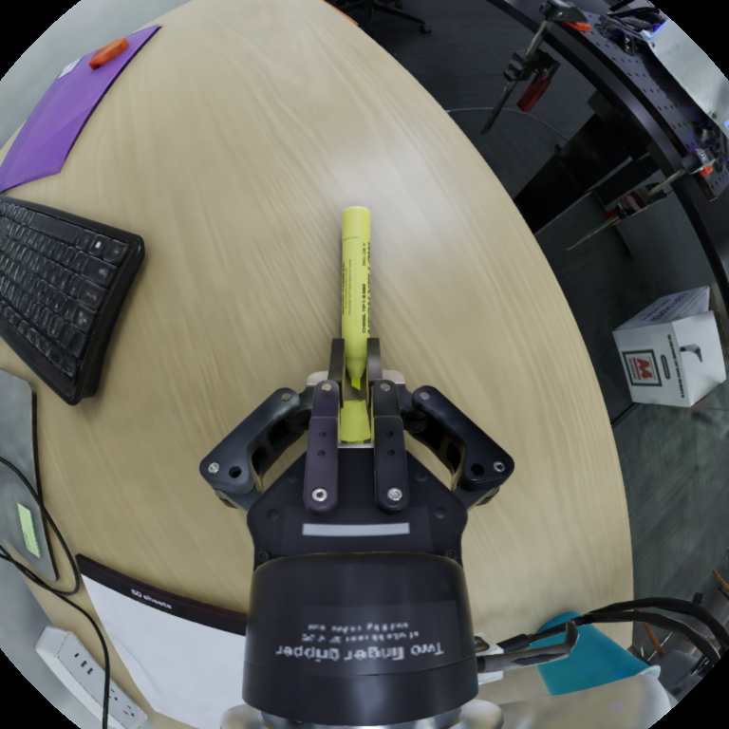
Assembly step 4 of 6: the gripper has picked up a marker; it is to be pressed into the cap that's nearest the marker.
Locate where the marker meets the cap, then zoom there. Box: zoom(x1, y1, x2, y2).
zoom(310, 320, 410, 420)
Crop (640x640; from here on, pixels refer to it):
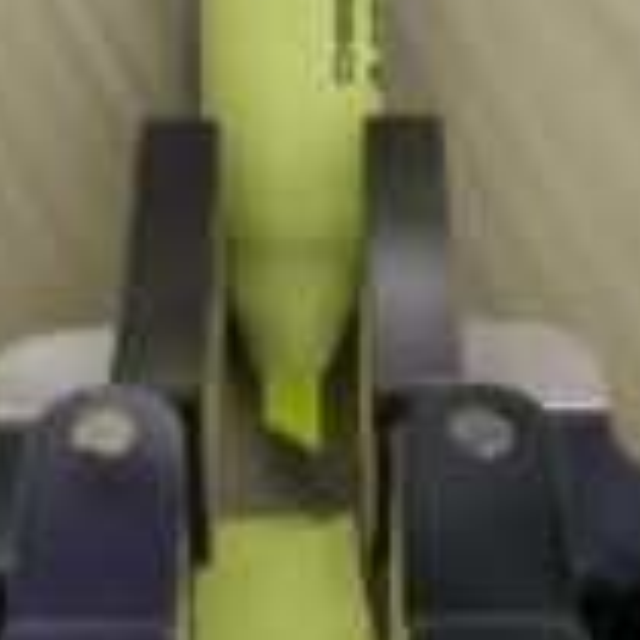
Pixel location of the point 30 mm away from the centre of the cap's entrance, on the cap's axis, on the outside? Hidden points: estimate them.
[256, 200]
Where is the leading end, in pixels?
[301, 448]
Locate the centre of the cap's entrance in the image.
[274, 522]
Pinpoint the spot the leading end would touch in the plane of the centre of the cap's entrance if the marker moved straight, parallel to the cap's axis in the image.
[305, 519]
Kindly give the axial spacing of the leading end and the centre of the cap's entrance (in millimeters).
6.7
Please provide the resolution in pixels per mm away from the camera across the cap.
0.9
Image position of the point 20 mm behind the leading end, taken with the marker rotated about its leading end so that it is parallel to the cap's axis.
[289, 235]
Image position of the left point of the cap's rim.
[204, 526]
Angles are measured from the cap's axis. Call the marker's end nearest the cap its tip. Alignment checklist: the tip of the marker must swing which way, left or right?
right
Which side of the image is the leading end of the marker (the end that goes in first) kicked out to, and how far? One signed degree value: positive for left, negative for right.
3°
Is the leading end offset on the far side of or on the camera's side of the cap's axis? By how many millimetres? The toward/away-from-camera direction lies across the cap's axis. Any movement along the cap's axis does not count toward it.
Hard to tell from this view: probably between 7.0 mm to the camera's side and 20.0 mm to the far side. A closer look or another angle would help.
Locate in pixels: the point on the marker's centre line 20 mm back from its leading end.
[301, 234]
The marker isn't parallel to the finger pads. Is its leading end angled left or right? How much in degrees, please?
0 deg
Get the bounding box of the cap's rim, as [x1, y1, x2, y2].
[204, 515, 344, 530]
